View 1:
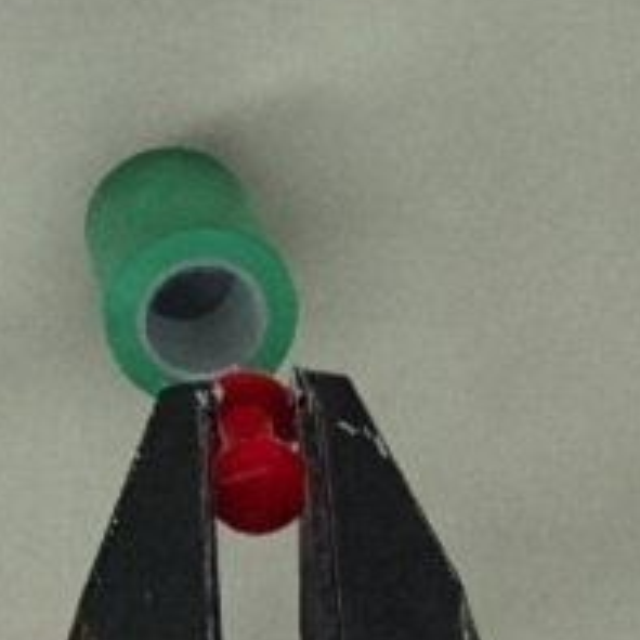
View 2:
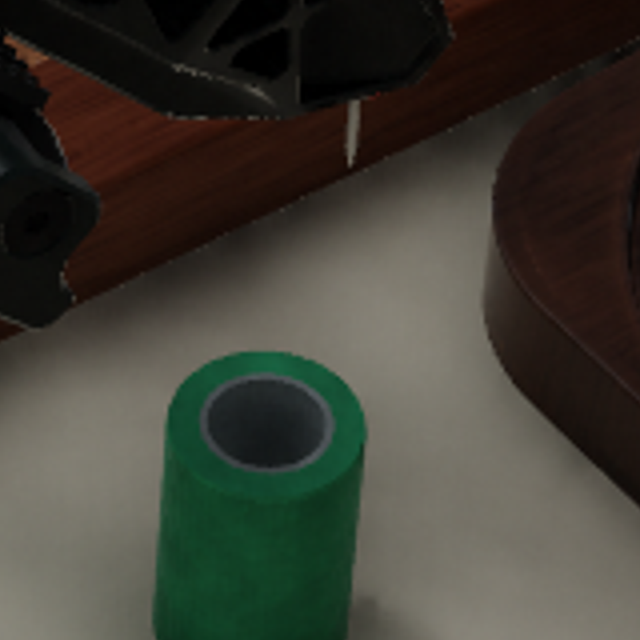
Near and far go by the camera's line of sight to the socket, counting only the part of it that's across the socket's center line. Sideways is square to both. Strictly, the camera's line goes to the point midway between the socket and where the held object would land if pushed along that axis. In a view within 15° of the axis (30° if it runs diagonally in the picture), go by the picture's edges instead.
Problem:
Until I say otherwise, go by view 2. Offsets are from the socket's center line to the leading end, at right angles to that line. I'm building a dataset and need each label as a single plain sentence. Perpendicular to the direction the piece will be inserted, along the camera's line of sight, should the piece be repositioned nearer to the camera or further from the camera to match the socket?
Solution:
It should be repositioned nearer to the camera.

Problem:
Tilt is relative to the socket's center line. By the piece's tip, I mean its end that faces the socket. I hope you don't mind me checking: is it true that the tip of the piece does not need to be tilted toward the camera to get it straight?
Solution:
Yes

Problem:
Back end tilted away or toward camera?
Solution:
away

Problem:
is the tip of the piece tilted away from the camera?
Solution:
no

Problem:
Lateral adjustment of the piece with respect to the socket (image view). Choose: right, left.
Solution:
Left

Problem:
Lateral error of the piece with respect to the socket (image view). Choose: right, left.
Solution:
Right
